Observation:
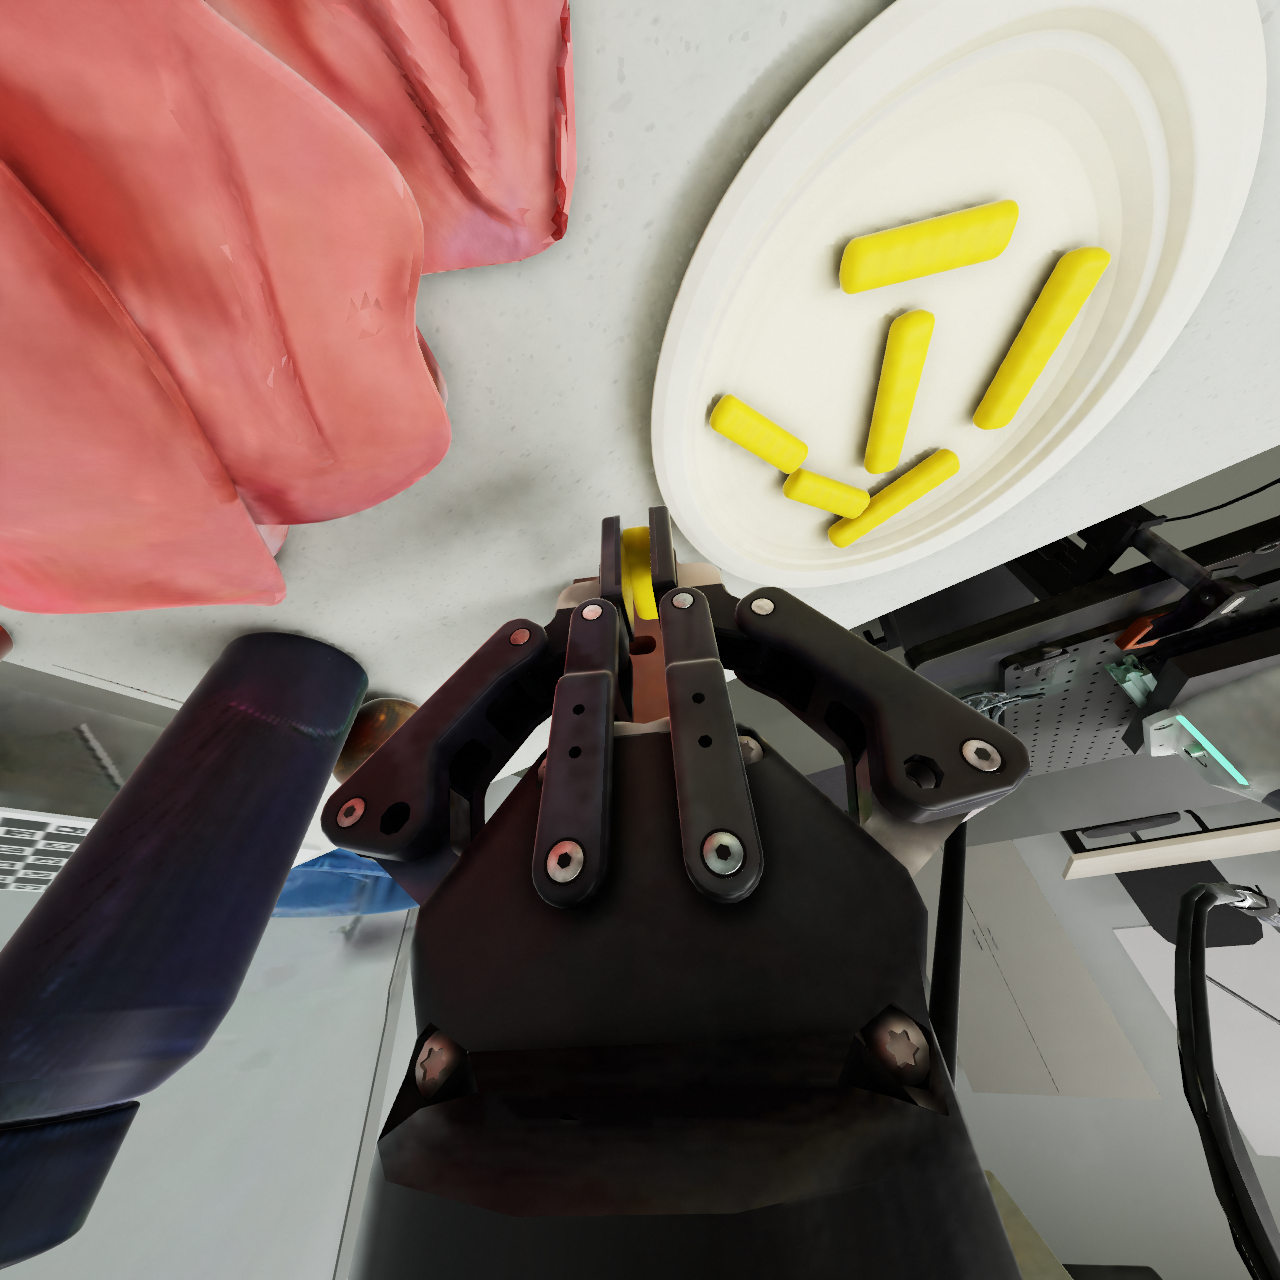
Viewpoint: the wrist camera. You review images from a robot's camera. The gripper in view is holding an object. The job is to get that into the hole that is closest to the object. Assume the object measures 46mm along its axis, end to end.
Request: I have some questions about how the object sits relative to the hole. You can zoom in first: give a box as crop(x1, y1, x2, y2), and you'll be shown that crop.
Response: crop(550, 470, 740, 660)
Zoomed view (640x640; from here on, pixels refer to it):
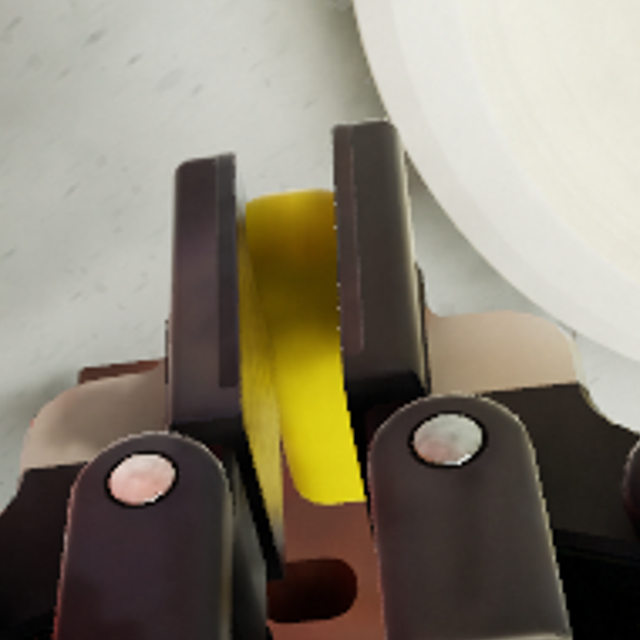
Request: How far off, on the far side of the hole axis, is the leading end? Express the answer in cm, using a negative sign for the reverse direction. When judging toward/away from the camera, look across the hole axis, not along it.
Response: 0.2
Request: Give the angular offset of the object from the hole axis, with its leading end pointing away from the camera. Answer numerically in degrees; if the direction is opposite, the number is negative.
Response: 9
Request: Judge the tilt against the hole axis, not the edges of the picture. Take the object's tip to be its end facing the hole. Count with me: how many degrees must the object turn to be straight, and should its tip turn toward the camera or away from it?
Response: 9 degrees, toward the camera.
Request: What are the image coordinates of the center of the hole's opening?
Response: (307, 590)
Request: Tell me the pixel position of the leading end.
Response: (346, 479)
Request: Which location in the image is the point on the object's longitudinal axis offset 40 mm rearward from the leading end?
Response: (298, 255)
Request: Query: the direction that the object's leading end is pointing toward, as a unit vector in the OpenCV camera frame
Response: [0.14, 0.50, 0.86]
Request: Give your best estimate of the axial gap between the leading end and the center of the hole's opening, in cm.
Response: 1.7 cm
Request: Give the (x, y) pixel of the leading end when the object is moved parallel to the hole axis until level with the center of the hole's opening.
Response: (362, 568)
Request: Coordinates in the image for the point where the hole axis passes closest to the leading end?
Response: (286, 503)
